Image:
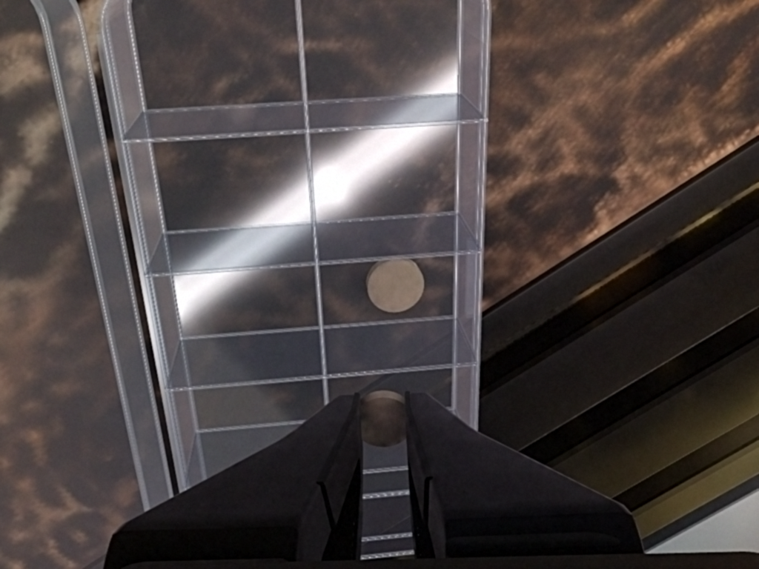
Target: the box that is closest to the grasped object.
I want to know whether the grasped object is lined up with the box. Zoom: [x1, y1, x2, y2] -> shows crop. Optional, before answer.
[160, 209, 520, 569]
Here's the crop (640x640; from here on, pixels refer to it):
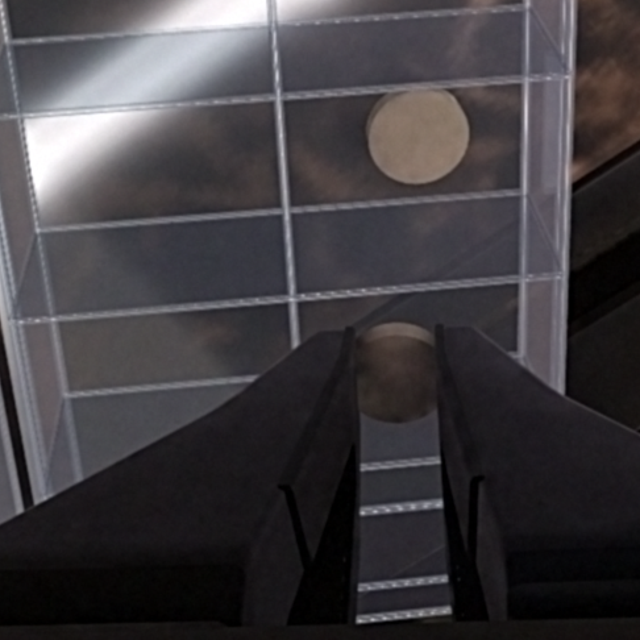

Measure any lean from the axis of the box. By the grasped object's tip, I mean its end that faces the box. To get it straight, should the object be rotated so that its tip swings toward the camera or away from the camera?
Toward the camera

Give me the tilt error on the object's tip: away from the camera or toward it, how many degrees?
Away from the camera, 2°

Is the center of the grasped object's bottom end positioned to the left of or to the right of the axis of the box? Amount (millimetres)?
left, 4 mm

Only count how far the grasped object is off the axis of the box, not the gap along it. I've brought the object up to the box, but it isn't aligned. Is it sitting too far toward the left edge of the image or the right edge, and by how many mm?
The left edge, 4 mm

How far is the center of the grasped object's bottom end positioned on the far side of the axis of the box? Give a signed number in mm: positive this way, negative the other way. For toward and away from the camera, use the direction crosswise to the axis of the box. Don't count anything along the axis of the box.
-4

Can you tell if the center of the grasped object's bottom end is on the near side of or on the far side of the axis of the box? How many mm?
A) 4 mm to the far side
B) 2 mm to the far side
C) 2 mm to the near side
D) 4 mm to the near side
D

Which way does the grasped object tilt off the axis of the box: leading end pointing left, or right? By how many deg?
right, 6°
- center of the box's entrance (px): (431,376)
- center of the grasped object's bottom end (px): (396,360)
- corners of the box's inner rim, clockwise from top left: (296,301), (561,277), (556,446), (308,470)
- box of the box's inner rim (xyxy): [296, 277, 561, 470]
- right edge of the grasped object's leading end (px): (448,352)
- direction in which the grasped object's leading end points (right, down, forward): [-0.01, -0.44, 0.90]
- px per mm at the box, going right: 8.6
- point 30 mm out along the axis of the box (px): (475,561)
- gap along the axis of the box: 1 mm
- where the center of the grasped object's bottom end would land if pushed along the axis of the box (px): (395,354)
